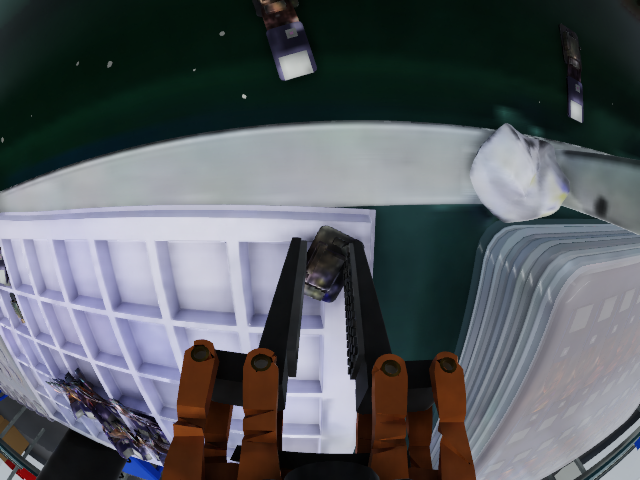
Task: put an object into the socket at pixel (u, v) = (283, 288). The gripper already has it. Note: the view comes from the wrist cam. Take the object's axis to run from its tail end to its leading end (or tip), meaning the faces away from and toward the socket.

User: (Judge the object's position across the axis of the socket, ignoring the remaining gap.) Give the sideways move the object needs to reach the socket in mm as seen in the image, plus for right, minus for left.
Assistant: -23.3 mm

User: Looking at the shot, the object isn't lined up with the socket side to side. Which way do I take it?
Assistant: Left

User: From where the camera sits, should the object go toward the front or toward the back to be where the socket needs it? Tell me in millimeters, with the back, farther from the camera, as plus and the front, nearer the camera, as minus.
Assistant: +17.4 mm

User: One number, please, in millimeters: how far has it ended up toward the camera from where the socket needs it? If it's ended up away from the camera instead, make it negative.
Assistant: +17.4 mm

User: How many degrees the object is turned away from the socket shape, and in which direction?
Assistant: 26° clockwise

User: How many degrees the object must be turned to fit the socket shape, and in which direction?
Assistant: 26° counterclockwise

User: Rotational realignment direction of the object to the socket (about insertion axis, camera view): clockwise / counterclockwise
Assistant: counterclockwise
